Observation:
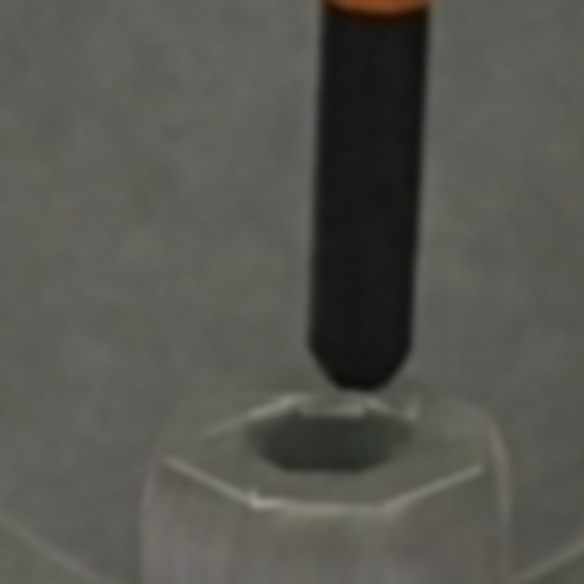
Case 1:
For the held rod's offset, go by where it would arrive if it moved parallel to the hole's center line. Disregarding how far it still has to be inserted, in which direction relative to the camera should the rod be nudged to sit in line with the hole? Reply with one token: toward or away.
toward
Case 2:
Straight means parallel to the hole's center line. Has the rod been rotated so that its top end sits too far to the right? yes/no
yes
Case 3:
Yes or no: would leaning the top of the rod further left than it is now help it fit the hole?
yes
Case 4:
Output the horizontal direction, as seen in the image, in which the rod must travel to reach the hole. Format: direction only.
left
